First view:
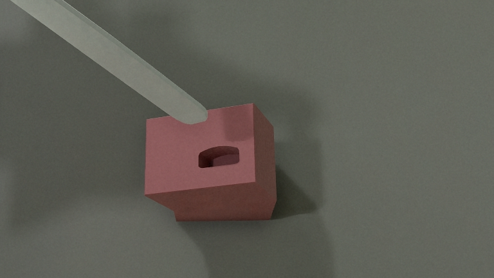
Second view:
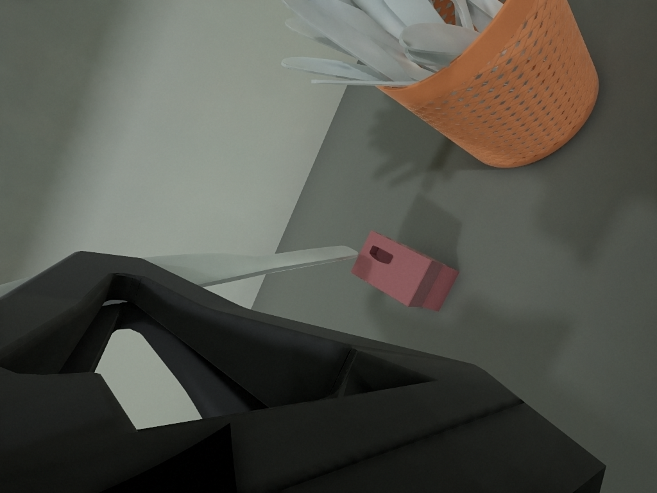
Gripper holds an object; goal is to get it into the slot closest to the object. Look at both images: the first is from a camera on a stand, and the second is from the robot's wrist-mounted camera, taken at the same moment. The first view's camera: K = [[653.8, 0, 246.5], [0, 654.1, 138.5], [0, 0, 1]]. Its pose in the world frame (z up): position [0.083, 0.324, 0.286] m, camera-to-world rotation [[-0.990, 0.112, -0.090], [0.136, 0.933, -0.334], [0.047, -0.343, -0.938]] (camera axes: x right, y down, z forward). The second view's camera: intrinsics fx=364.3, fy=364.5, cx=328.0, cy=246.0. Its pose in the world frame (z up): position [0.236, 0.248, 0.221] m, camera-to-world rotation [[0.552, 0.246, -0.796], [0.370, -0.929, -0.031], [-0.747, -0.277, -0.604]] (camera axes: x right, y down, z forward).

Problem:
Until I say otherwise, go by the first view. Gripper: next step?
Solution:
Swing the object's tail end 11° right and 6° down in the image, pivoting on its leading end. Shift the object 4.0 mm left and 3.1 mm down in the image. Then slide it straight in.
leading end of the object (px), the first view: (198, 119)
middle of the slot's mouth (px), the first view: (218, 156)
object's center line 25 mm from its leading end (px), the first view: (152, 86)
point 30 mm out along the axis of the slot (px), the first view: (186, 129)
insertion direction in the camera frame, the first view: [0.31, 0.31, 0.90]
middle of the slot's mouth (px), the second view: (380, 255)
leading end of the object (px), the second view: (351, 250)
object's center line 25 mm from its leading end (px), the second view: (334, 253)
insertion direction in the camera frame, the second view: [0.52, 0.14, 0.84]
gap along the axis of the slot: 29.7 mm
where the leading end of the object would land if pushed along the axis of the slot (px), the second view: (373, 256)
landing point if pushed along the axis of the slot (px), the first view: (228, 147)
